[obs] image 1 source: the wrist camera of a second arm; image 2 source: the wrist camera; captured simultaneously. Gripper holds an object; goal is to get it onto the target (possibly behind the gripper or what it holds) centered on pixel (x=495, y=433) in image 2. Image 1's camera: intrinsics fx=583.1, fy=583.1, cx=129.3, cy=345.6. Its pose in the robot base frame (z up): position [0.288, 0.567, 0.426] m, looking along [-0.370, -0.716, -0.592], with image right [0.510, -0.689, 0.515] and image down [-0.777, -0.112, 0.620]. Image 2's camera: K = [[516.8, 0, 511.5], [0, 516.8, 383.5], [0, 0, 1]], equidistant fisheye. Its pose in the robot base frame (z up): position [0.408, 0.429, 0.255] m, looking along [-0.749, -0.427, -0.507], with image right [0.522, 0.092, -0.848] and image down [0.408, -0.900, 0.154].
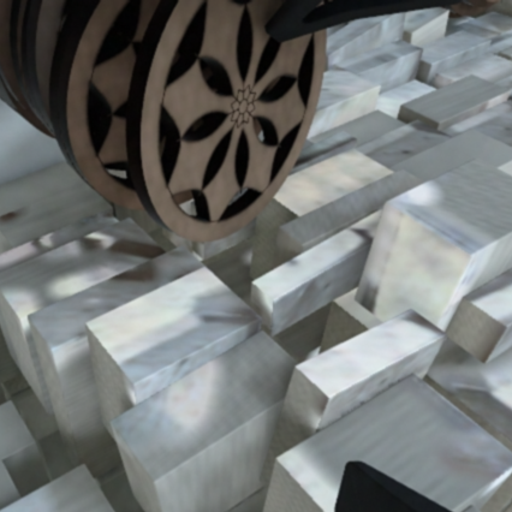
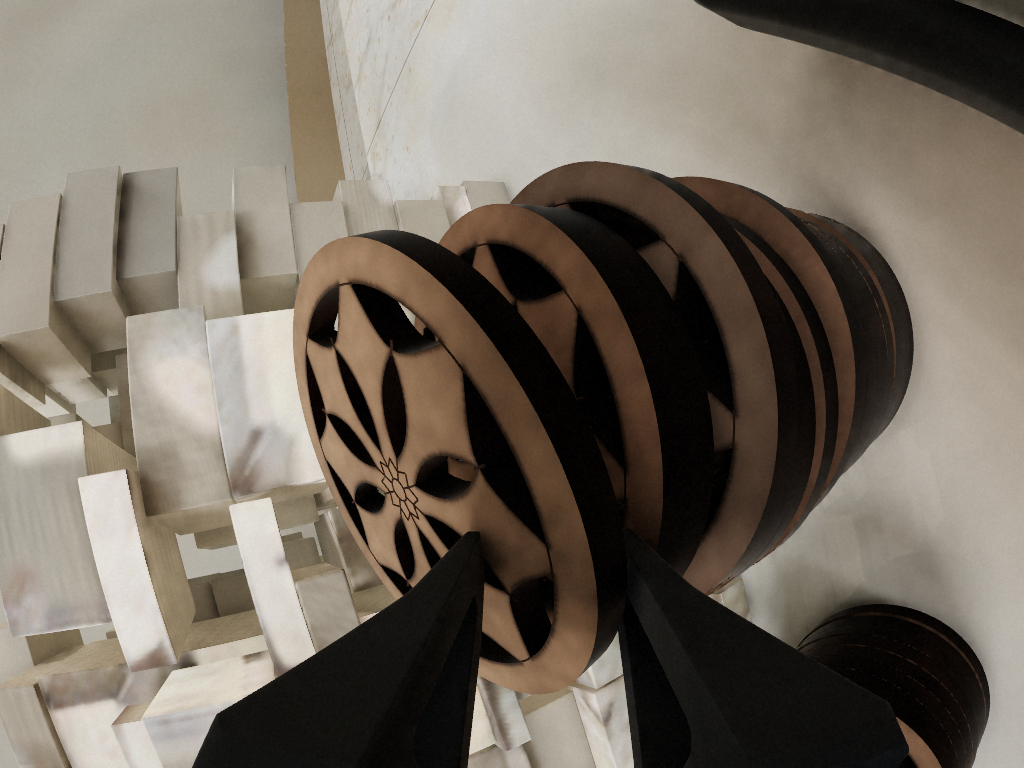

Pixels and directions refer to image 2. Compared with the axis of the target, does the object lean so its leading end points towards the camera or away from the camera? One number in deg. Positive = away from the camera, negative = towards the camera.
+7

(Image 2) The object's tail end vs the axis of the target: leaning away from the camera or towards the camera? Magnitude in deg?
towards, 7°

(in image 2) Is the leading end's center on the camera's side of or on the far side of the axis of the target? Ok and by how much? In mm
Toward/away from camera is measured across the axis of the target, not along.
camera's side, 1.4 mm

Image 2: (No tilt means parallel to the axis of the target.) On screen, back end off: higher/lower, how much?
Lower, 12°

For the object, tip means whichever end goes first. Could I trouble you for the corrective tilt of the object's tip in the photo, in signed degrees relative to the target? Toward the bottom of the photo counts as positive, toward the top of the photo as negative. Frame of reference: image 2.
+12°
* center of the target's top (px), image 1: (185, 90)
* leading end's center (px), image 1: (227, 102)
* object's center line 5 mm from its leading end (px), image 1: (235, 104)
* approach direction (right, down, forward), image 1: [-0.51, -0.62, 0.59]
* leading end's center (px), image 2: (427, 475)
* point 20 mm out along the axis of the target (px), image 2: (435, 446)
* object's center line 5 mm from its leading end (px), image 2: (412, 482)
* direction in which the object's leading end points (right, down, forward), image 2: [0.72, -0.32, 0.62]
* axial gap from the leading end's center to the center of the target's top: 25.0 mm
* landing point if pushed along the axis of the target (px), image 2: (503, 456)
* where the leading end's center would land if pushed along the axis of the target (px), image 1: (197, 84)
